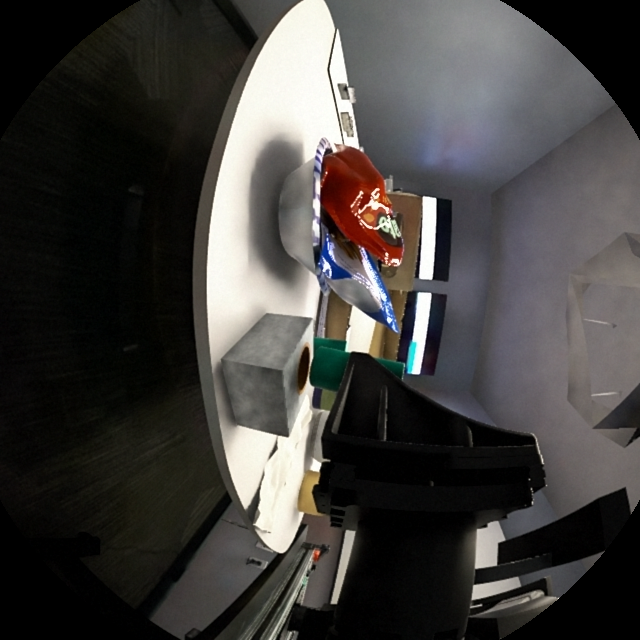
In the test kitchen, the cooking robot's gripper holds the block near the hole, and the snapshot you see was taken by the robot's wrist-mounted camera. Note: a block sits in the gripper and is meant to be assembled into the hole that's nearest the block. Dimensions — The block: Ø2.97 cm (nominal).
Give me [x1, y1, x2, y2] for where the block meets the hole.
[280, 300, 380, 400]
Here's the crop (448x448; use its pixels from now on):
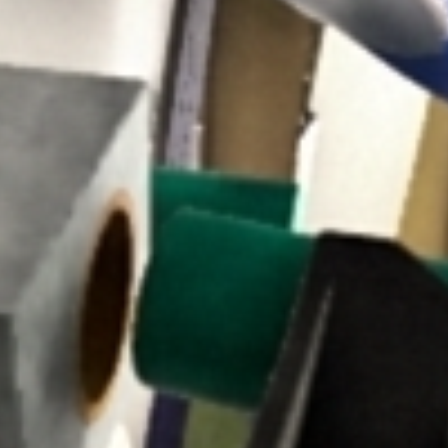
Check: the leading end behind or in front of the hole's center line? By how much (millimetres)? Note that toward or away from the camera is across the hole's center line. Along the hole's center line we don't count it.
Hard to tell from this view: probably between 5.0 mm in front and 9.0 mm behind. I'd look again from closer, or from another side.
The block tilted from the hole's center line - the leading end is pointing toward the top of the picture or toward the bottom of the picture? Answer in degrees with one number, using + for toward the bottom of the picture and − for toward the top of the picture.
-5
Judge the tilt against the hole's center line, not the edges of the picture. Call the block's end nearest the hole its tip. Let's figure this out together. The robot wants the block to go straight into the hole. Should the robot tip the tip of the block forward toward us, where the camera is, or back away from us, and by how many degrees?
Forward toward us, 6 degrees.
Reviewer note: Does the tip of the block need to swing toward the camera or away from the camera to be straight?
The tip needs to swing 6° toward the camera.
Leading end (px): [164, 297]
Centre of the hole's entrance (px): [108, 306]
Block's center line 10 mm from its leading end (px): [223, 311]
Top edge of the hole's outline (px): [123, 206]
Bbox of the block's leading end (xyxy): [128, 206, 196, 386]
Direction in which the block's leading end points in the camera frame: [-0.94, -0.17, 0.31]
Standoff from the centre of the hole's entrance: 9.3 mm
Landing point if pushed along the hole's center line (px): [107, 289]
